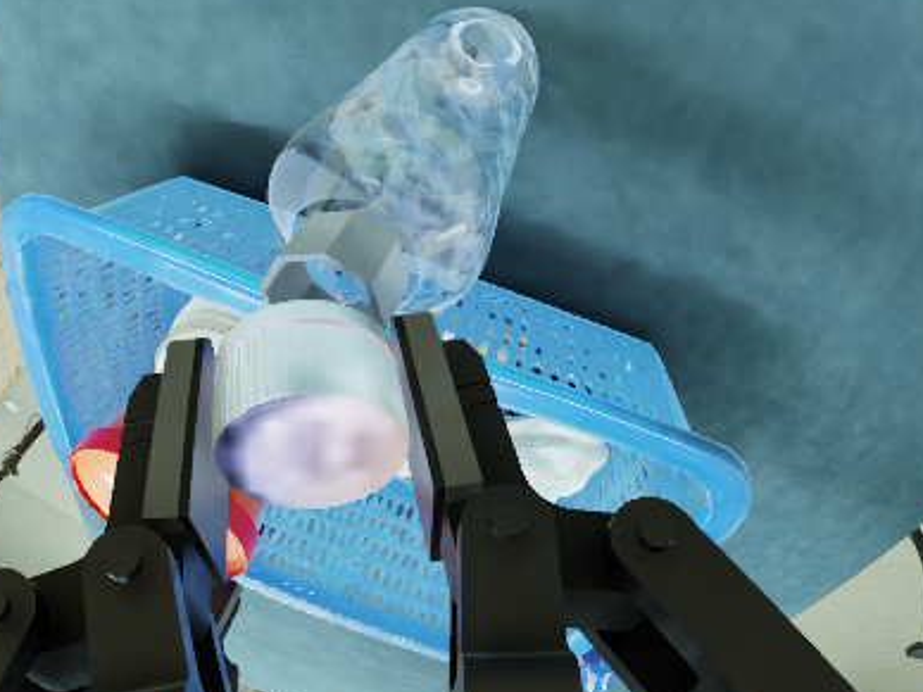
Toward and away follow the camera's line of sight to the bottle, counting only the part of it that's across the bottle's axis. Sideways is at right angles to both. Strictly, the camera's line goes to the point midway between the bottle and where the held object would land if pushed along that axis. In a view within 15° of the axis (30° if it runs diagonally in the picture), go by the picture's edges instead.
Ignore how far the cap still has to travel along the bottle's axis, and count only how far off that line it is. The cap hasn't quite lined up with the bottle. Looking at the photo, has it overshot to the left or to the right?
It has overshot to the right.
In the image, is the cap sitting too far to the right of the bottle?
Yes
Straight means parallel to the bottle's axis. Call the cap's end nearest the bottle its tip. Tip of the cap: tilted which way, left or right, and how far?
23.4° to the left
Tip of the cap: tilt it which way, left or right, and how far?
23.4° to the right
